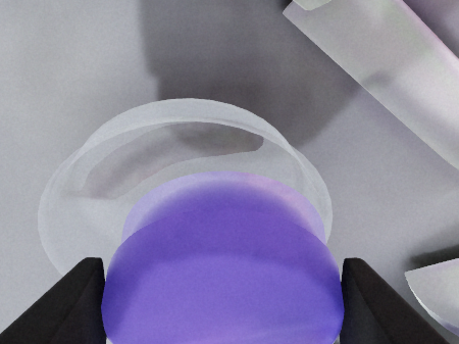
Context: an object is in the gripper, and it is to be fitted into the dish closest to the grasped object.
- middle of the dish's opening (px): (187, 229)
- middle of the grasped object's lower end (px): (223, 241)
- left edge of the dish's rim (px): (47, 235)
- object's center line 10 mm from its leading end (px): (223, 286)
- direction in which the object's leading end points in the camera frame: [0.00, -0.65, 0.76]
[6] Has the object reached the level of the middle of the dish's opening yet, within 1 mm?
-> no
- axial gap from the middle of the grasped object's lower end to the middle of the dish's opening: 11 mm
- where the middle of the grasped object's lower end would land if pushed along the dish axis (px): (221, 199)
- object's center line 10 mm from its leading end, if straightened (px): (226, 284)
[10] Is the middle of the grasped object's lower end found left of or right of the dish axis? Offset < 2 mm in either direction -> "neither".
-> right
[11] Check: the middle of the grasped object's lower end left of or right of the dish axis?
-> right
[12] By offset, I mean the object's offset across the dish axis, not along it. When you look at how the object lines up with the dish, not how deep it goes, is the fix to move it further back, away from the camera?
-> Yes
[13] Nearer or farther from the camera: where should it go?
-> farther
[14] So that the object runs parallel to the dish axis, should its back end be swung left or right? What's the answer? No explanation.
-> right
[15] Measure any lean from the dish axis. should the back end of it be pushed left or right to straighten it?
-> right
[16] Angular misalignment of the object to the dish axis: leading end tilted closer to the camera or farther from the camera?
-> closer
